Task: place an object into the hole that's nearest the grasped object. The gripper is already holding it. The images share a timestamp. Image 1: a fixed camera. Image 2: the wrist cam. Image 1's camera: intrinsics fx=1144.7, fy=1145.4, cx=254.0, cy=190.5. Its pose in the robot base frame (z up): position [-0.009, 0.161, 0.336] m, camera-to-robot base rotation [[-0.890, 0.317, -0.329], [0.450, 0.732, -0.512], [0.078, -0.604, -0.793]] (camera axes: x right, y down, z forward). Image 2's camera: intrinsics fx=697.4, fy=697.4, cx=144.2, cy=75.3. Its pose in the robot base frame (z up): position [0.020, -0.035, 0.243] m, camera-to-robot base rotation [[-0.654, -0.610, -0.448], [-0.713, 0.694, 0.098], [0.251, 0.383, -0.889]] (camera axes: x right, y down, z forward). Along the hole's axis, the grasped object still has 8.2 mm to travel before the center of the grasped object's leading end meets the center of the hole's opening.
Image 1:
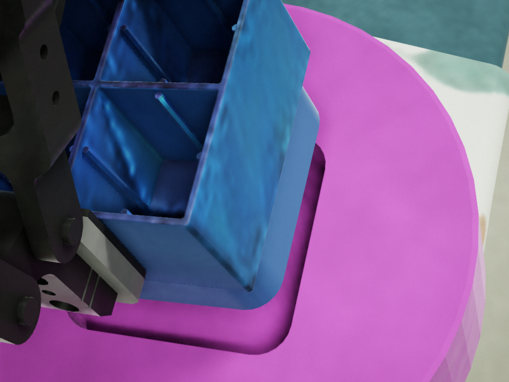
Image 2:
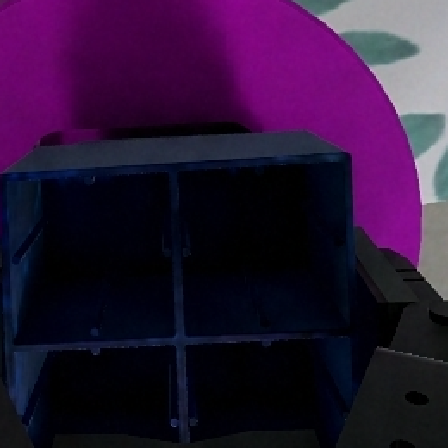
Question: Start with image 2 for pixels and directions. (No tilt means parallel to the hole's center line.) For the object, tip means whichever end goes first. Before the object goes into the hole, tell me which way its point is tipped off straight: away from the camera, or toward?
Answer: Away
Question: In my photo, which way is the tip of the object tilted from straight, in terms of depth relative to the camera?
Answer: Away from the camera
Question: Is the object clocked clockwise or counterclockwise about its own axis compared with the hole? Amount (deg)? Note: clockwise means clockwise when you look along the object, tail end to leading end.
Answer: Clockwise, 1°
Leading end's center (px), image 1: (195, 195)
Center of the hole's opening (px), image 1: (195, 231)
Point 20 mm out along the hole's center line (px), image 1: (173, 198)
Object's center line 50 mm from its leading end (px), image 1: (104, 94)
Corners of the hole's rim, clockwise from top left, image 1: (118, 119), (331, 139), (283, 359), (57, 324)
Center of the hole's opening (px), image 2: (149, 236)
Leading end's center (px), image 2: (175, 251)
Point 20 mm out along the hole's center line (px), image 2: (148, 270)
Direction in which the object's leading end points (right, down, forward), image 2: [0.03, -0.03, 1.00]
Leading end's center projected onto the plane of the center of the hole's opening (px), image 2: (174, 238)
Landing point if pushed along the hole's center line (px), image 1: (204, 208)
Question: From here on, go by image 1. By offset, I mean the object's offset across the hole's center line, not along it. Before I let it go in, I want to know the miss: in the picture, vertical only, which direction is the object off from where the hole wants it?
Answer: Up
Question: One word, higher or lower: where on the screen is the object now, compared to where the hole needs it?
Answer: higher
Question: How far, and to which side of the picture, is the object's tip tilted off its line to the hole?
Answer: 8° to the right
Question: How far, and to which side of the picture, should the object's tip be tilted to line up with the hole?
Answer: 8° to the left
